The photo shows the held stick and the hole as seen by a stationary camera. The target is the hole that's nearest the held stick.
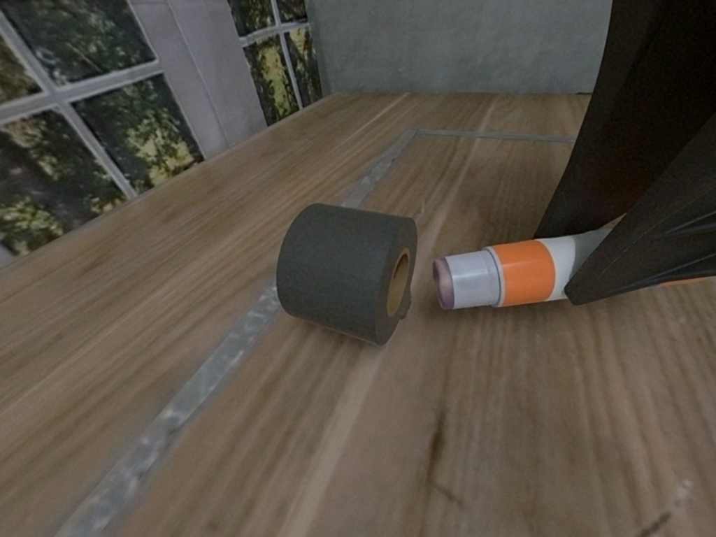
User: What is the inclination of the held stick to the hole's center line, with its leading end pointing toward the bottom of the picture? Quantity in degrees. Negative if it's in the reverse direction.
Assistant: 22
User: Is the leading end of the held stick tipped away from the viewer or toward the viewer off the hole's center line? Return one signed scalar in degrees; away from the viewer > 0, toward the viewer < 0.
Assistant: -14
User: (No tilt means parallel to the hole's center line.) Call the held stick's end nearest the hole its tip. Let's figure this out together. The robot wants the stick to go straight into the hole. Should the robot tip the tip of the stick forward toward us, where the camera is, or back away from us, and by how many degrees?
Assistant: Back away from us, 14 degrees.
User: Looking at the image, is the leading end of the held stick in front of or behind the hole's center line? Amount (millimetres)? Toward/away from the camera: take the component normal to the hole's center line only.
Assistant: 2 mm behind
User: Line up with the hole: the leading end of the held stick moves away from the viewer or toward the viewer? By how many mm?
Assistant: 2 mm toward
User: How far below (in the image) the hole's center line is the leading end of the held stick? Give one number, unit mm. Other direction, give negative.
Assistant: -3
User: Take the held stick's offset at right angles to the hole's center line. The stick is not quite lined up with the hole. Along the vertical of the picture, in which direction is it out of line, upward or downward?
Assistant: Upward
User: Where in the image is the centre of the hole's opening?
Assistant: (399, 282)
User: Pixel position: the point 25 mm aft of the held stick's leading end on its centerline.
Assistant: (491, 276)
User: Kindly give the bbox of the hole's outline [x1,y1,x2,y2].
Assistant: [389, 253, 408, 311]
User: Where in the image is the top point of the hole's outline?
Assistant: (406, 253)
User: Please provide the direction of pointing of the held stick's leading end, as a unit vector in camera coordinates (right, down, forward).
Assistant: [-0.98, 0.15, 0.12]
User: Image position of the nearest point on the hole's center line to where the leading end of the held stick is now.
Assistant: (433, 290)
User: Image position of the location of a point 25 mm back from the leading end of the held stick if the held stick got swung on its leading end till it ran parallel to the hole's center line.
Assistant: (493, 298)
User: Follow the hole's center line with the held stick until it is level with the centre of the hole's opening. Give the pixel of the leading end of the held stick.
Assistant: (401, 276)
